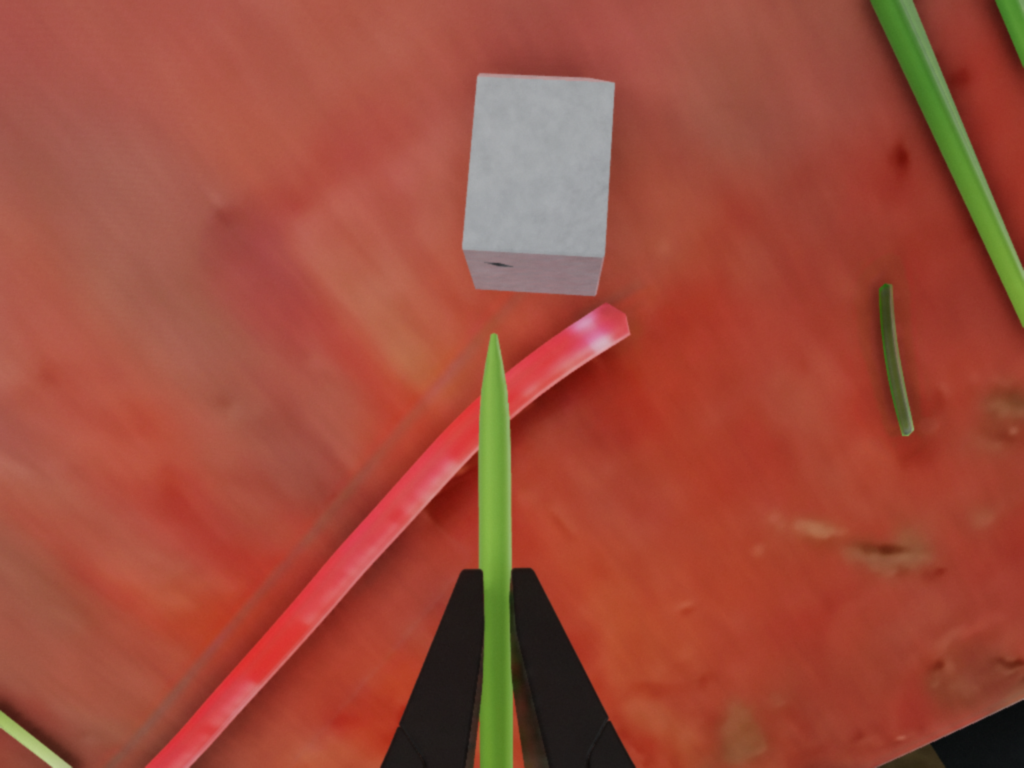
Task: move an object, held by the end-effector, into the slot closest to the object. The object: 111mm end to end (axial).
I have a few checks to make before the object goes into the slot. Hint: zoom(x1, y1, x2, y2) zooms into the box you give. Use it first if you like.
zoom(340, 180, 630, 470)
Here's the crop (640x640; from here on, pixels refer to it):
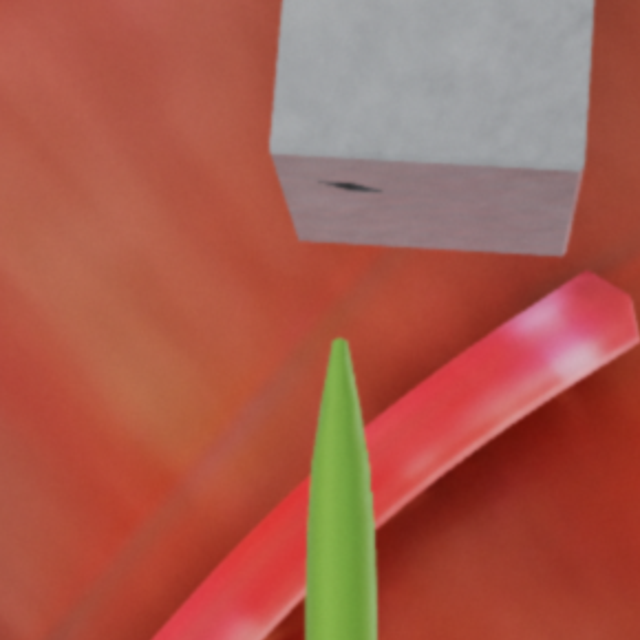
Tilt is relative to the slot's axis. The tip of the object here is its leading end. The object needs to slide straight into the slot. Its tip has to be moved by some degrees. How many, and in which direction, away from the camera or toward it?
2 degrees, toward the camera.
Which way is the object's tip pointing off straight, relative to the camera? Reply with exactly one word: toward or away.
away
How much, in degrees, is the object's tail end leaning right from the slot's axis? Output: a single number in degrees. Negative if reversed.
+5
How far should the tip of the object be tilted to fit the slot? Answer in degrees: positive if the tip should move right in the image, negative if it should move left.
+5°
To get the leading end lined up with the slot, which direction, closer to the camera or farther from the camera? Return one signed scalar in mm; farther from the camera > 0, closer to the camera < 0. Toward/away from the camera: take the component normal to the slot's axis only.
+2
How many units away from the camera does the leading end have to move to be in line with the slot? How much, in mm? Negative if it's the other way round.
+2
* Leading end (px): [340, 337]
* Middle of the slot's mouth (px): [352, 187]
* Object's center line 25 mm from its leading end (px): [341, 601]
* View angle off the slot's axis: 72°
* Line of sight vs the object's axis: 75°
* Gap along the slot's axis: 16 mm
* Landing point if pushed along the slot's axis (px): [352, 179]
